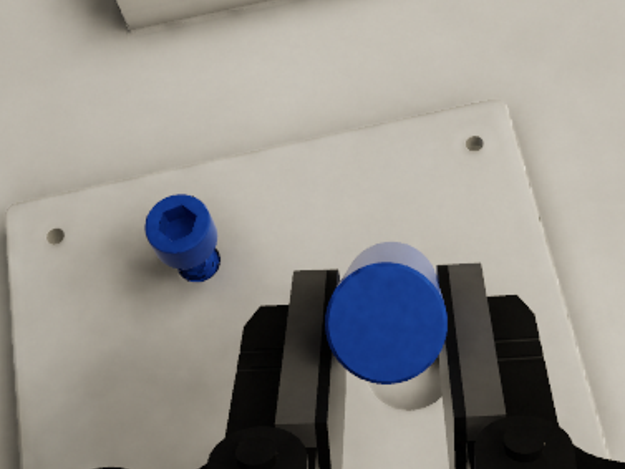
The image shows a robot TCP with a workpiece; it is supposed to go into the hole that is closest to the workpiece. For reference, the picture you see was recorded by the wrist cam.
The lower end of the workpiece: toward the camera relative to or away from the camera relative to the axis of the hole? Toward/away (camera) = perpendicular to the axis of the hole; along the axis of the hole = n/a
Away

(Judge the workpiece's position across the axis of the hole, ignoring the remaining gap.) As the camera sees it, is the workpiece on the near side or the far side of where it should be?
the far side

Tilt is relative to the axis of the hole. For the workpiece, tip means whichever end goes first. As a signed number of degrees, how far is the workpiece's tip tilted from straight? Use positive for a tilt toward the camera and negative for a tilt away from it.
-28°

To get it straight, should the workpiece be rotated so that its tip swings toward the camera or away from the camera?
Toward the camera
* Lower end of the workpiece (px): (391, 288)
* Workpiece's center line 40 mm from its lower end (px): (387, 315)
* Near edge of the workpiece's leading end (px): (401, 334)
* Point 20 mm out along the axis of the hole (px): (401, 330)
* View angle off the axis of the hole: 20 degrees
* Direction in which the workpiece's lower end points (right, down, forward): [0.01, 0.00, 1.00]
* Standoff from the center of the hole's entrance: 36 mm
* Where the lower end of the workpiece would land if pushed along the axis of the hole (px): (406, 359)
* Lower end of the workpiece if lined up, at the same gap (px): (394, 296)
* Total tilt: 28 degrees
